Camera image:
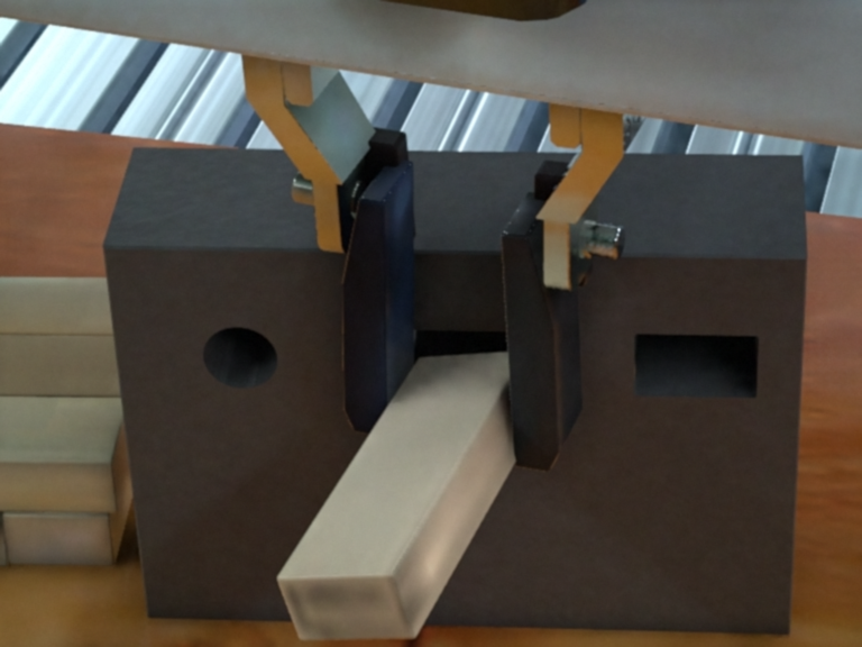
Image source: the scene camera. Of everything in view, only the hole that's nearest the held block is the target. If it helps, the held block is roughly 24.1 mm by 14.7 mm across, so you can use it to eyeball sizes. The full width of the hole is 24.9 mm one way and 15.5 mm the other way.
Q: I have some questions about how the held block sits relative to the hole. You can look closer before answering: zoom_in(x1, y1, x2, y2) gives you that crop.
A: zoom_in(220, 137, 730, 647)
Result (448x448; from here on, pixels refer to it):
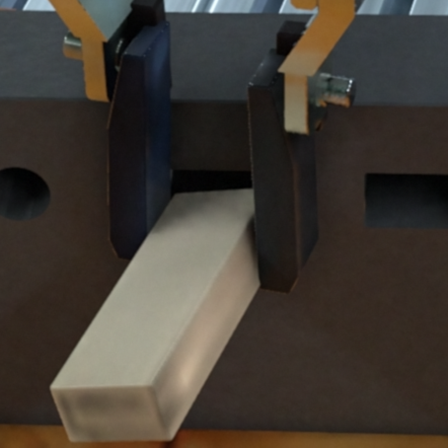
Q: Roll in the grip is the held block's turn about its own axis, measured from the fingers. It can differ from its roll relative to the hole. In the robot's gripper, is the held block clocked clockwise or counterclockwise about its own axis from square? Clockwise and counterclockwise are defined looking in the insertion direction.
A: Counterclockwise
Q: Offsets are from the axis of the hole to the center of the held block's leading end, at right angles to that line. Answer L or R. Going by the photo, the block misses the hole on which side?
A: R
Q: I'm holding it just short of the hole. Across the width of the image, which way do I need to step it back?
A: To the left.
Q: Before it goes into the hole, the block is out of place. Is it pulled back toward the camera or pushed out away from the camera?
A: Pulled back
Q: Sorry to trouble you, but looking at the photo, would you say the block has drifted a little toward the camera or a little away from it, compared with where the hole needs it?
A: toward
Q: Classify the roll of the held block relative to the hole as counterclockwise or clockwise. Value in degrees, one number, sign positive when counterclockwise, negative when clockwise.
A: 16
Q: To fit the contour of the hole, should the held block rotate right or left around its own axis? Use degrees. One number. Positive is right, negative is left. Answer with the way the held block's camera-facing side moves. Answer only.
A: 16
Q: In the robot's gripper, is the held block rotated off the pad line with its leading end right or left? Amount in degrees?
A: 0 deg
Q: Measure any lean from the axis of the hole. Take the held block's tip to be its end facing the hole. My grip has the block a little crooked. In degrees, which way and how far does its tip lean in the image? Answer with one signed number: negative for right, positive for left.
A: -15°
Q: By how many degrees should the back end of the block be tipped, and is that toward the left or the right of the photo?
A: 15°, toward the right.
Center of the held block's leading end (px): [230, 216]
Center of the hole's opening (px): [216, 197]
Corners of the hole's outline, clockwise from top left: [161, 169], [269, 171], [271, 225], [164, 223]
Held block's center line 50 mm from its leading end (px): [153, 343]
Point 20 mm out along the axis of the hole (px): [210, 249]
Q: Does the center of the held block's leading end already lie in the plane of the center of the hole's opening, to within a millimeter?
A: No
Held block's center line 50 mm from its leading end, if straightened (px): [214, 354]
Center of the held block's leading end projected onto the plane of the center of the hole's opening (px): [232, 195]
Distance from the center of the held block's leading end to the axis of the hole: 3.8 mm
